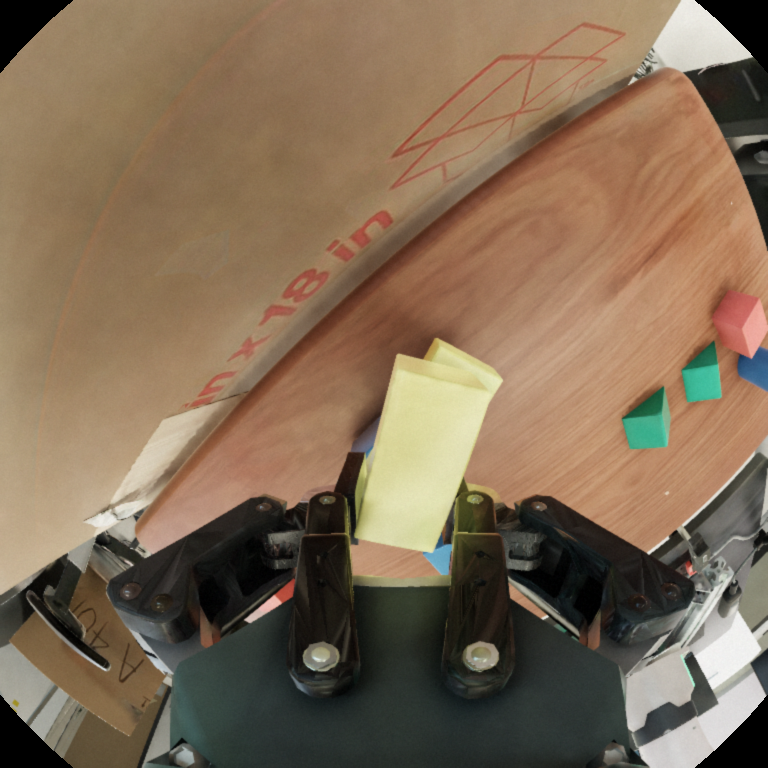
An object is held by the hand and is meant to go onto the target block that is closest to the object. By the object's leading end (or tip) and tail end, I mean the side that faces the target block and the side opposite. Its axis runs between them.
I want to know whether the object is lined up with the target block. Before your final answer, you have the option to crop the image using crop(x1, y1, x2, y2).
crop(170, 190, 560, 580)
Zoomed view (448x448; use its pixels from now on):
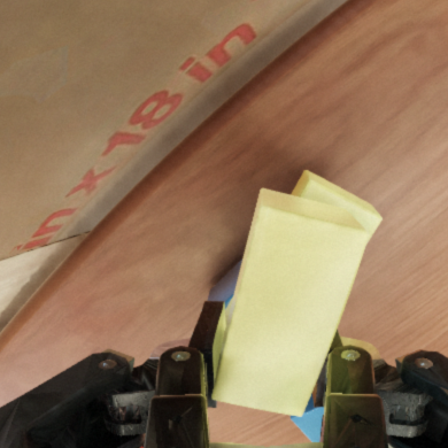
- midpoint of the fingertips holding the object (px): (265, 323)
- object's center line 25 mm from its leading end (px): (283, 319)
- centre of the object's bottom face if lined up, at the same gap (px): (284, 316)
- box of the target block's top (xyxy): [198, 178, 385, 393]
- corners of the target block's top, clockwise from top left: (309, 178), (385, 218), (262, 393), (198, 369)

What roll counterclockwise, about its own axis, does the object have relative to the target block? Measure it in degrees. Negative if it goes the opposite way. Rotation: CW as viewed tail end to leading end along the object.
13

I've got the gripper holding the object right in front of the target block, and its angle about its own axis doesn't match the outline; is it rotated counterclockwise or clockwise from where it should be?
It's rotated 13° counterclockwise from where it should be.
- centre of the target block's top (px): (283, 304)

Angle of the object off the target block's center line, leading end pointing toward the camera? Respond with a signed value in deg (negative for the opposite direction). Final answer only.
-8

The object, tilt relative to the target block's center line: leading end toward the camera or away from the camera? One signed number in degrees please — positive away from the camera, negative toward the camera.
8
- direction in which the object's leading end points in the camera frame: [0.04, -0.23, 0.97]

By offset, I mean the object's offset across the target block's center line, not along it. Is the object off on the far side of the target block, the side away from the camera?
No
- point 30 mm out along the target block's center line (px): (287, 357)
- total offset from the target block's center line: 13.2 mm
